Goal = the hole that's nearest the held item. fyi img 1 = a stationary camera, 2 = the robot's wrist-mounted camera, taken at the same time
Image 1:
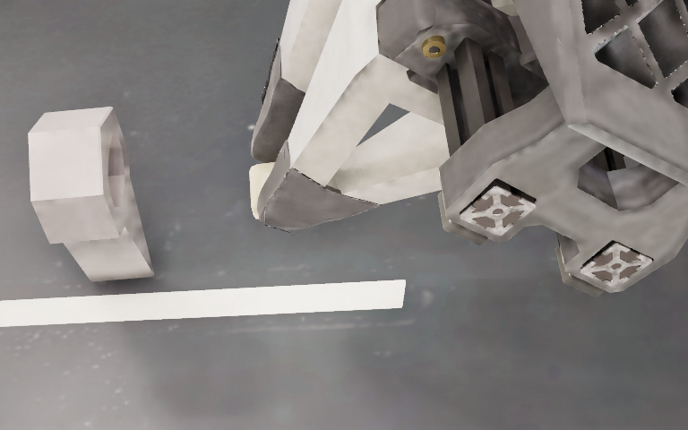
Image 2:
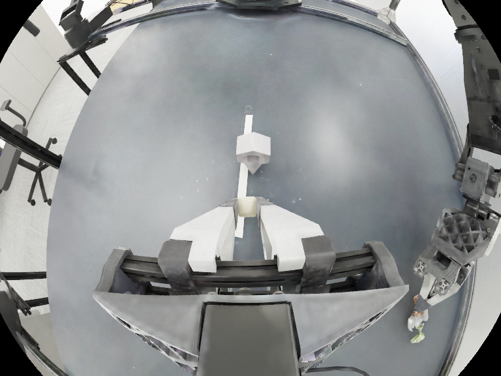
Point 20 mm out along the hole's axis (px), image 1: (196, 164)
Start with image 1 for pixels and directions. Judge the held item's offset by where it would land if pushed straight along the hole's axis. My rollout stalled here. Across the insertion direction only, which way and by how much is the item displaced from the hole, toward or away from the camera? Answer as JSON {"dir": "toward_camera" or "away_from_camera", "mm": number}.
{"dir": "away_from_camera", "mm": 3.1}
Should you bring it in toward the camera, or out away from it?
In toward the camera
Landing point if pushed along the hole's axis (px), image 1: (122, 204)
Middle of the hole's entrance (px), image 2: (253, 158)
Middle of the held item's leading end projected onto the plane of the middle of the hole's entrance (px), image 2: (248, 162)
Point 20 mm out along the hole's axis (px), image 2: (252, 180)
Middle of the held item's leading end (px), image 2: (247, 197)
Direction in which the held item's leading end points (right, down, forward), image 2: [-0.03, -0.97, 0.25]
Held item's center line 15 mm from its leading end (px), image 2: (247, 214)
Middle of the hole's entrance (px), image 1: (116, 171)
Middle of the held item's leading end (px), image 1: (251, 193)
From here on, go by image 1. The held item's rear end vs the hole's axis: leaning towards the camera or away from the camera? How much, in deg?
Away, 3°
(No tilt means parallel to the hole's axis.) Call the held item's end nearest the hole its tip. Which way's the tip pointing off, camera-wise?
Toward the camera.
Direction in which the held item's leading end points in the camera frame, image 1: [-0.99, 0.13, 0.03]
